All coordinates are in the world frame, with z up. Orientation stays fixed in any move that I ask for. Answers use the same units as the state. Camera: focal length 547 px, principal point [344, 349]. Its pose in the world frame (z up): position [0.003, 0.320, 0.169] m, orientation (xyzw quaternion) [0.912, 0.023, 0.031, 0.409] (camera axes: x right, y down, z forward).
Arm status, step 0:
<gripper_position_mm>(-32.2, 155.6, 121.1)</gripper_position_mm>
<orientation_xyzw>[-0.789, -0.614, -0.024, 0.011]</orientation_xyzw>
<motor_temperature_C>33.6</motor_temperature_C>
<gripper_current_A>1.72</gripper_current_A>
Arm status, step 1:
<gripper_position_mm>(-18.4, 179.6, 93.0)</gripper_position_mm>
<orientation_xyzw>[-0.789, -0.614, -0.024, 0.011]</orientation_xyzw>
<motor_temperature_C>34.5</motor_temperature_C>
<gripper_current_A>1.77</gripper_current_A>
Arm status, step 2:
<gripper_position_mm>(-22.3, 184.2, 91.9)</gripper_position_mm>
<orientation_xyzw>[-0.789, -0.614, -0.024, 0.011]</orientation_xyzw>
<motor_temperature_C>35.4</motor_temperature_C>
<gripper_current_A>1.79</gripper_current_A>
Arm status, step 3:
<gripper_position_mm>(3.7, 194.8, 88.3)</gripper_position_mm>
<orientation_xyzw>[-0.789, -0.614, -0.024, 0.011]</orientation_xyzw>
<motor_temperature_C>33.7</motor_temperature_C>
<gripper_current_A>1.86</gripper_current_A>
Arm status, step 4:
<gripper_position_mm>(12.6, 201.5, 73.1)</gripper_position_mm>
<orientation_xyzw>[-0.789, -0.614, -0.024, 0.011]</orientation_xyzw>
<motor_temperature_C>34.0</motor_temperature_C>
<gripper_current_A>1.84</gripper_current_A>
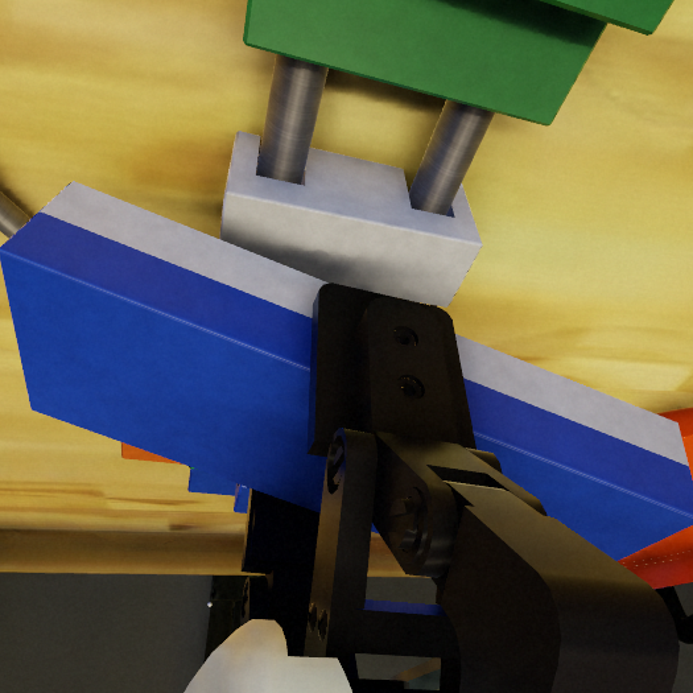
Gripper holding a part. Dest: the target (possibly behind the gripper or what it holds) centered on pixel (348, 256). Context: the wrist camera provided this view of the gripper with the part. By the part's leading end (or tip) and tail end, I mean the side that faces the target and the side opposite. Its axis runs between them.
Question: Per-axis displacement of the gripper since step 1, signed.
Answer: (31.0, 21.9, -19.9)
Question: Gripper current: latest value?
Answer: 1.84 A
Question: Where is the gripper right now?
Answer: (12.6, 201.5, 73.1)
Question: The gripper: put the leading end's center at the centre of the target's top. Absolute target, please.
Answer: (11.5, 216.0, 37.8)
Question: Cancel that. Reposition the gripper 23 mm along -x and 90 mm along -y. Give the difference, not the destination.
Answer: (-23.0, -90.0, 0.0)
